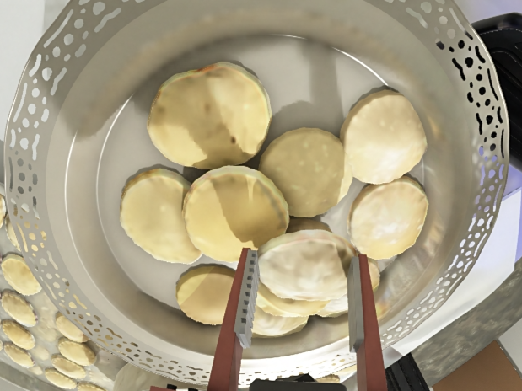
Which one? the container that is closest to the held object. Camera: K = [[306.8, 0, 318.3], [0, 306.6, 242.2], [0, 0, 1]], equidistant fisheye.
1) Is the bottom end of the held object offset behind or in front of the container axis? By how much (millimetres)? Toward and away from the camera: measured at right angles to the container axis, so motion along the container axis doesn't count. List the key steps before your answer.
Leading end at [309, 269], container at [267, 236]
Gap along the axis ≈ 13.0 mm
Pushed straight in, it lands at [304, 253]
Its miss has a component of 25.7 px away from the viewer
Scale that way ≈ 1.53 px/mm
Offset = 25.7 / 1.53 = 16.8 mm
Answer: 16.8 mm behind

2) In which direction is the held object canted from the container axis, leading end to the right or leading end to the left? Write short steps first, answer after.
Leading end at [309, 269]
10 mm back along its center line: [309, 285]
If it were straight, that would be at [313, 282]
The difference has a component of 5.2 px to the left
At about 2.07 px/mm, that's 5.2 / 2.07 = 2.5 mm
Its tail end leans asin(2.5 / 10) = 14° that way, so its leading end points to the right
Answer: Right

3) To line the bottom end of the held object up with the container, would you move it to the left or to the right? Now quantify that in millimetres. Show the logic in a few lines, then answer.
Leading end at [309, 269], container at [267, 236]
Gap along the axis ≈ 13.0 mm
Pushed straight in, it lands at [304, 253]
Its miss has a component of 31.7 px to the right
Scale that way ≈ 1.92 px/mm
Offset = 31.7 / 1.92 = 16.5 mm
Answer: 16.5 mm left

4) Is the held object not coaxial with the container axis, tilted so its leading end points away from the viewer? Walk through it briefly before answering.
If it were straight, the held object would be seen about 43° from end-on
It's seen about 53° from end-on
Its tail end leans 53 - 43 = 10° away from the viewer, so its leading end points toward the viewer
Answer: No
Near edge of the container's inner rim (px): [211, 11]
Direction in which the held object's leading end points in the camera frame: [0.00, -0.75, 0.66]
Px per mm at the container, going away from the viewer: 1.6
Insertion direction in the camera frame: [-0.23, -0.58, 0.78]
